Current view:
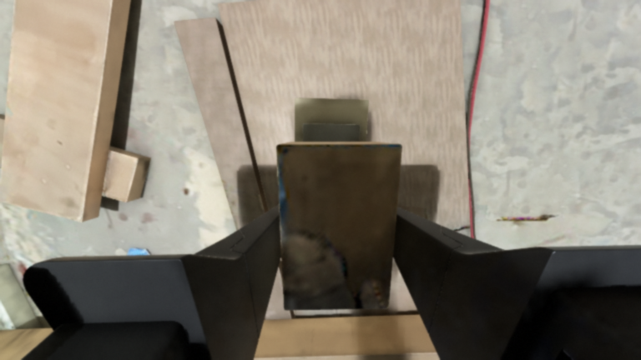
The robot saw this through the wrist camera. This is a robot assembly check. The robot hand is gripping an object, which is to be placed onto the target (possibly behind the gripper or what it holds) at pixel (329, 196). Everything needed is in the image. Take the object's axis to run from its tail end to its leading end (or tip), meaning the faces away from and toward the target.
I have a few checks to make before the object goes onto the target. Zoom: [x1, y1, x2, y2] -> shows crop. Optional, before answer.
[200, 30, 490, 320]
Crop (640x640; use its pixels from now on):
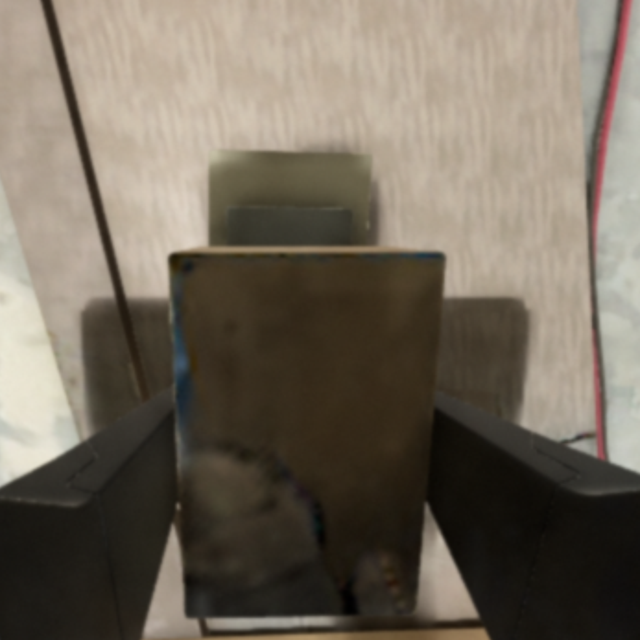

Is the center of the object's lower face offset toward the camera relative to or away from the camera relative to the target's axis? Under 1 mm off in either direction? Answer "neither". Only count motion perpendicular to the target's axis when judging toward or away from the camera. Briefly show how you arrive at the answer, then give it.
Leading end at [290, 388], target at [284, 368]
Gap along the axis ≈ 31.7 mm
Pushed straight on, it lands at [284, 359]
Its miss has a component of 8.2 px toward the camera
Scale that way ≈ 2.73 px/mm
Offset = 8.2 / 2.73 = 3.0 mm
=> toward

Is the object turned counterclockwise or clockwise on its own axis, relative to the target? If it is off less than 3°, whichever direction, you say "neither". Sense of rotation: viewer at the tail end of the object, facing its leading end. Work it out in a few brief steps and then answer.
Across its leading end, its midline runs from [199, 389] to [380, 388]
Matched to the target, that would run from [199, 387] to [380, 390]
So it's rolled about 1° counterclockwise
=> neither

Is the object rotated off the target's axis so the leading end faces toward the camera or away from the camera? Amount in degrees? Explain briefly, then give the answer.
Leading end at [290, 388]
30 mm back along its center line: [300, 436]
If it were straight, that would be at [300, 434]
The difference has a component of 2.0 px away from the camera
At about 4.32 px/mm, that's 2.0 / 4.32 = 0.5 mm
Its tail end leans asin(0.5 / 30) = 1° that way, so its leading end points toward the camera
=> toward, 1°
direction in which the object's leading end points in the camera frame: [-0.02, -0.21, 0.98]
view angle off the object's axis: 20°
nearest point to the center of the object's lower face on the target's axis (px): [291, 399]
